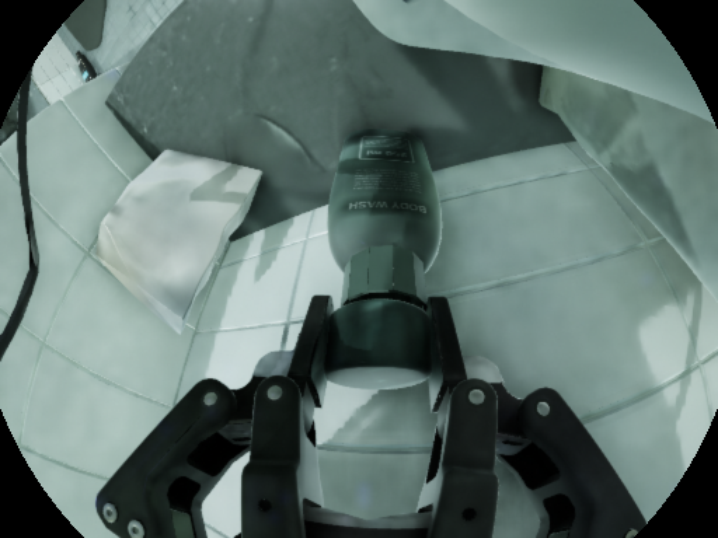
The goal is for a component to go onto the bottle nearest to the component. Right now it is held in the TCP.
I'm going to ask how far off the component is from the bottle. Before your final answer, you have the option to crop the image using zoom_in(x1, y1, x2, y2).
zoom_in(300, 230, 490, 420)
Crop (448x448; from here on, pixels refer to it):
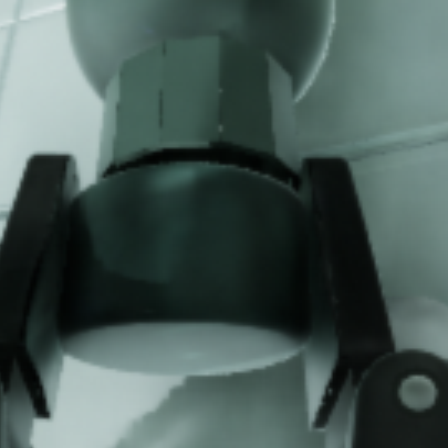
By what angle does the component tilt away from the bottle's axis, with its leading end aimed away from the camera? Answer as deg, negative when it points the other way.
1
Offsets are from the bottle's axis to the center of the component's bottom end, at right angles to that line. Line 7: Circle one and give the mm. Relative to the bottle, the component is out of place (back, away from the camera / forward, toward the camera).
Back, away from the camera, 2.3 mm
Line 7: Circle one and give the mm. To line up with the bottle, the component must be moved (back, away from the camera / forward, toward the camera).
Forward, toward the camera, 2.3 mm
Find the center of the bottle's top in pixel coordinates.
(198, 196)
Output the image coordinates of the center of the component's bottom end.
(188, 213)
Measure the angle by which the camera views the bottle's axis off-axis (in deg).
62 degrees
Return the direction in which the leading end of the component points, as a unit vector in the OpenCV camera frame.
[0.06, -0.79, 0.62]
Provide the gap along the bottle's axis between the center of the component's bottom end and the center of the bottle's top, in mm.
1.9 mm
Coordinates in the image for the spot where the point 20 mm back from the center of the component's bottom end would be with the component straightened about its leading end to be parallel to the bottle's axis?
(186, 332)
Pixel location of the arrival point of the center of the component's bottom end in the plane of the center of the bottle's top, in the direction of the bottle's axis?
(188, 202)
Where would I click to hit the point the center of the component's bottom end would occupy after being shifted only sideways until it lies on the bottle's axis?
(198, 206)
